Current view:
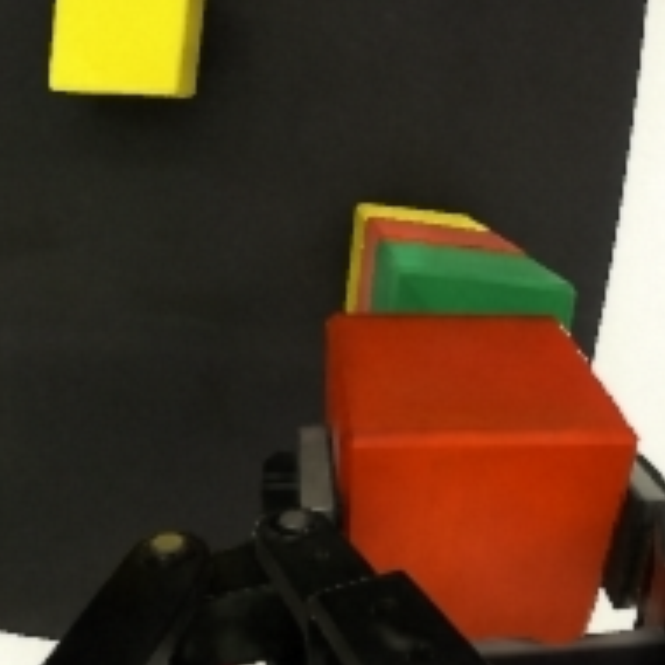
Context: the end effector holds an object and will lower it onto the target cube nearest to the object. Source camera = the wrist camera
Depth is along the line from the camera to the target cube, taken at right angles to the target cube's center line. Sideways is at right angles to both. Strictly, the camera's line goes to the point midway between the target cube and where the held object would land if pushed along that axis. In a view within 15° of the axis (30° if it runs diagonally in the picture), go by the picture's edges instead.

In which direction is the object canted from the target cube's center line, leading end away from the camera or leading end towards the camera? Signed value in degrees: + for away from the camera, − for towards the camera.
-8
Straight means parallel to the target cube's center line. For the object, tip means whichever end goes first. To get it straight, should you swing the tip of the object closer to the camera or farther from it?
farther
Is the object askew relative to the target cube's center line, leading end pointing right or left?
Right
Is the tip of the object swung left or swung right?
It's swung right.
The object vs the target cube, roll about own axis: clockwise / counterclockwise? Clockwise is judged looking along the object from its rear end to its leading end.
Counterclockwise
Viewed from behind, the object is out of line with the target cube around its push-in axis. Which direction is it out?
Counterclockwise
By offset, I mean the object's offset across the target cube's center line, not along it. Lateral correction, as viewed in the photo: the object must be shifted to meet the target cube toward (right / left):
Right
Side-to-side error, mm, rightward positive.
-13.8 mm
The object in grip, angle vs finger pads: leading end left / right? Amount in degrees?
0°
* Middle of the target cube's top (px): (476, 368)
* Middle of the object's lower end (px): (437, 414)
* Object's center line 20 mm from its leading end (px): (452, 463)
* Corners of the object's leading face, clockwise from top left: (328, 311), (557, 313), (527, 501), (326, 505)
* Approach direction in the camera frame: [0.00, -0.41, 0.91]
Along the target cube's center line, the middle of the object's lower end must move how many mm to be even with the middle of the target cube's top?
Hard to tell from this far: roughly 25 to 47 mm. A closer look would settle it.
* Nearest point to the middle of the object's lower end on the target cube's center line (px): (507, 413)
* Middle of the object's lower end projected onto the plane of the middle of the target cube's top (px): (416, 368)
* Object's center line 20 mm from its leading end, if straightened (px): (453, 449)
